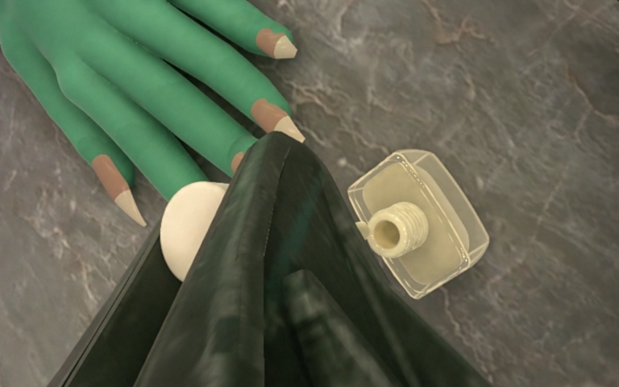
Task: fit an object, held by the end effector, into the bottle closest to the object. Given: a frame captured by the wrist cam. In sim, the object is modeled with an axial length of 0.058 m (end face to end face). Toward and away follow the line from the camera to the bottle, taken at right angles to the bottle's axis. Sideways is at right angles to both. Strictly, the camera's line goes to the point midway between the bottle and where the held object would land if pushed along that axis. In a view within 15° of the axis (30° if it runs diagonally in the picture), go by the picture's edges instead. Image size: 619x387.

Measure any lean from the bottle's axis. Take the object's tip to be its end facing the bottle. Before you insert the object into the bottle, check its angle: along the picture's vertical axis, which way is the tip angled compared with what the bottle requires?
Down
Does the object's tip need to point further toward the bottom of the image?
No
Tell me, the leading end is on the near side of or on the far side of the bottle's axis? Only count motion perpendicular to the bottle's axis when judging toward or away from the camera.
Far side
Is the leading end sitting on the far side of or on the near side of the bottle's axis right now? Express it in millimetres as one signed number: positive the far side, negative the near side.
1
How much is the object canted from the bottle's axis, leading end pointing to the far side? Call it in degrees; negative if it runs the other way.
-1
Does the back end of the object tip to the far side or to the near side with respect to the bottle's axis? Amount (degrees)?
1° to the far side
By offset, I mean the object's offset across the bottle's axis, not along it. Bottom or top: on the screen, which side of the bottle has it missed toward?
top
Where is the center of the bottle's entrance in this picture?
[386, 234]
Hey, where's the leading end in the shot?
[366, 231]
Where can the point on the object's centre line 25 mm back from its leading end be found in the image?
[311, 232]
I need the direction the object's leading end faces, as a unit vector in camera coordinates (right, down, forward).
[0.51, 0.05, 0.86]
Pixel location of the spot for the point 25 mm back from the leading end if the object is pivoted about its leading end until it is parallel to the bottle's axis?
[319, 247]
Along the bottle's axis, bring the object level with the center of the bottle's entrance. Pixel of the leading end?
[378, 227]
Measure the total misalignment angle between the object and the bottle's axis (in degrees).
8
